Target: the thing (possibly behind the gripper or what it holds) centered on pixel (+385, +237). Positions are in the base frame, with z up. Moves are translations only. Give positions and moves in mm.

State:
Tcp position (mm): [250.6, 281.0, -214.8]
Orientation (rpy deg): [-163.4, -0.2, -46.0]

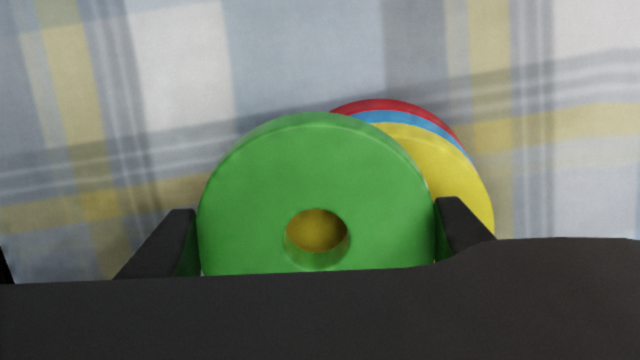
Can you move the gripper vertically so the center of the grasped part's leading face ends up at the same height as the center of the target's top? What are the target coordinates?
[250.6, 281.0, -221.4]
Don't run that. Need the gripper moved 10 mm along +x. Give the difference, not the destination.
[10.0, 0.0, 0.0]
